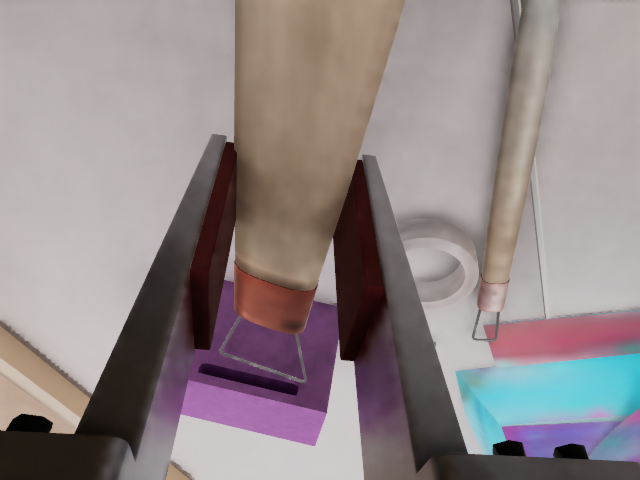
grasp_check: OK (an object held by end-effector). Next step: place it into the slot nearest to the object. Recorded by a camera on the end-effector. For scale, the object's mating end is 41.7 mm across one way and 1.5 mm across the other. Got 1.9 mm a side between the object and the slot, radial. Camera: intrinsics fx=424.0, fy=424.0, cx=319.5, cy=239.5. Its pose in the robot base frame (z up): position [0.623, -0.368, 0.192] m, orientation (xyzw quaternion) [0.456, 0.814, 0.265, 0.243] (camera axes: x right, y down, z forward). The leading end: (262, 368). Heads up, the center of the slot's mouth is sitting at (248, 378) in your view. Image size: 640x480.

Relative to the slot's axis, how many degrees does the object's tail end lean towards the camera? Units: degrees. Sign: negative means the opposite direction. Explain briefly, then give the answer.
Leading end at (262, 368)
50 mm back along its center line: (270, 316)
If it were straight, that would be at (270, 297)
The difference has a component of 17.6 px closer to the camera
At about 2.18 px/mm, that's 17.6 / 2.18 = 8.1 mm
Its tail end leans asin(8.1 / 50) = 9° that way, so its leading end points farther from the camera
So: +9
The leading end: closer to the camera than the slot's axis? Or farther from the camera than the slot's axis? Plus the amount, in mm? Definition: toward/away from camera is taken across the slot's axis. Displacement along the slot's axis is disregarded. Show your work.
Leading end at (262, 368), slot at (248, 378)
Gap along the axis ≈ 2.4 mm
Pushed straight in, it lands at (262, 370)
Its miss has a component of 8.7 px farther from the camera
Scale that way ≈ 2.04 px/mm
Offset = 8.7 / 2.04 = 4.3 mm
So: 4.3 mm farther
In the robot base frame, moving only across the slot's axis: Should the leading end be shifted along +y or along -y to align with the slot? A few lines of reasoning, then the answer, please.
Move right ≈ -5.7 mm, along [-0.33, 0.93, -0.18]
Move farther from the camera ≈ -4.3 mm, along [0.06, -0.17, -0.98]
y: -5.7 × 0.93 + -4.3 × -0.17 = -4.6 mm
So: -y
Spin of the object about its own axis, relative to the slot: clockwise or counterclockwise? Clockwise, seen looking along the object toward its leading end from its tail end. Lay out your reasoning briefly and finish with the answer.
Across its leading end, its midline runs from (220, 353) to (305, 383)
Matched to the slot, that would run from (218, 356) to (306, 379)
So it's rolled about 5° clockwise
So: clockwise
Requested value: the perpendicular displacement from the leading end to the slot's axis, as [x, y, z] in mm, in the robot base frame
[1.6, -4.5, 5.2]
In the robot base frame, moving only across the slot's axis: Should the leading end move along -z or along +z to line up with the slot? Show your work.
Move right ≈ -5.7 mm, along [-0.33, 0.93, -0.18]
Move farther from the camera ≈ -4.3 mm, along [0.06, -0.17, -0.98]
z: -5.7 × -0.18 + -4.3 × -0.98 = 5.2 mm
So: +z
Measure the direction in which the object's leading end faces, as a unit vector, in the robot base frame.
[0.94, 0.29, -0.16]
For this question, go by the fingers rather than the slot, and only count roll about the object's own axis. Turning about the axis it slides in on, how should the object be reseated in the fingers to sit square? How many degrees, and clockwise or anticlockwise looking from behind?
16 degrees anticlockwise
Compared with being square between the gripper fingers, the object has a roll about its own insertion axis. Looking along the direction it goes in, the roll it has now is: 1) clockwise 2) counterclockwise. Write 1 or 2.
1
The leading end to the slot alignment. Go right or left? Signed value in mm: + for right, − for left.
-5.7
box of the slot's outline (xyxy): [197, 362, 299, 396]
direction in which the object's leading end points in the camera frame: [-0.16, 0.61, 0.78]
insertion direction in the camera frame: [-0.15, 0.73, 0.67]
